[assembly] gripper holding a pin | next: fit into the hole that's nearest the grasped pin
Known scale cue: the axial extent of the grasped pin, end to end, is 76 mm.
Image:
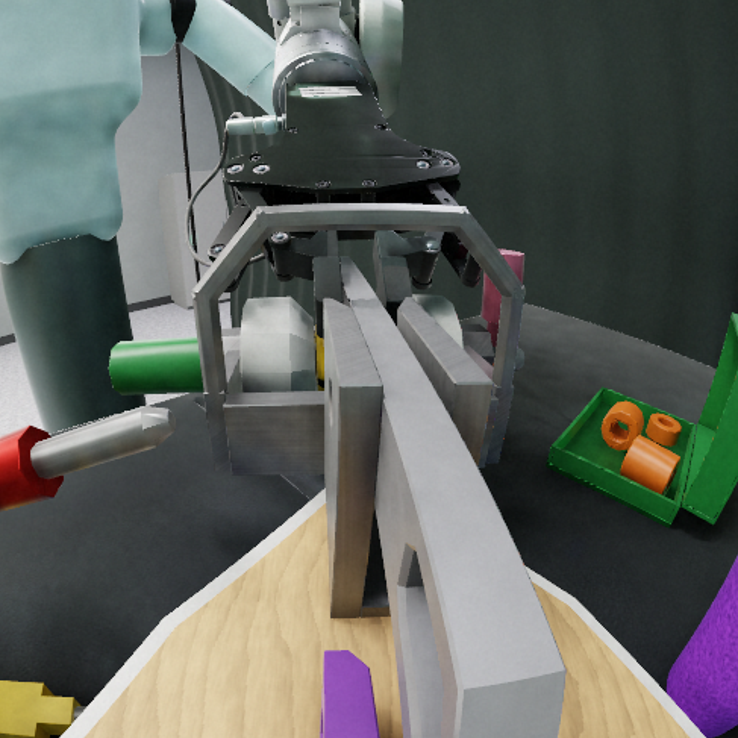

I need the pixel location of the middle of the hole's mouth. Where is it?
[331, 406]
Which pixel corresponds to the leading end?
[172, 419]
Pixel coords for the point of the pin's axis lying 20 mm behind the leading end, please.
[89, 446]
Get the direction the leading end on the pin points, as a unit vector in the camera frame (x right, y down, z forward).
[0.95, -0.29, -0.12]
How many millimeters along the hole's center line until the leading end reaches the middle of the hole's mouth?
30.9 mm
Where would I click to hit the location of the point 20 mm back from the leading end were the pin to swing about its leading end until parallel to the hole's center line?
[84, 420]
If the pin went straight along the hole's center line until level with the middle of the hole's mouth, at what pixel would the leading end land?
[331, 416]
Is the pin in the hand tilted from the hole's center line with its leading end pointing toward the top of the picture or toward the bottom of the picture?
up
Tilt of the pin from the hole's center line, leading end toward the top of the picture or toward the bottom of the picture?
up
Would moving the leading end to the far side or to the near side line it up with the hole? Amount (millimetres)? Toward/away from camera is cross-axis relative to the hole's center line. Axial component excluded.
Can't tell exactly from this view: somewhere between 18.0 mm to the near side and 9.0 mm to the far side. A closer look or another angle would help.
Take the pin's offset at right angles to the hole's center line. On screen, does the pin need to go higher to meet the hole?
Yes
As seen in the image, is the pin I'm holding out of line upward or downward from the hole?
downward
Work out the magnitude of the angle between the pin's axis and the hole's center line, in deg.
16 degrees
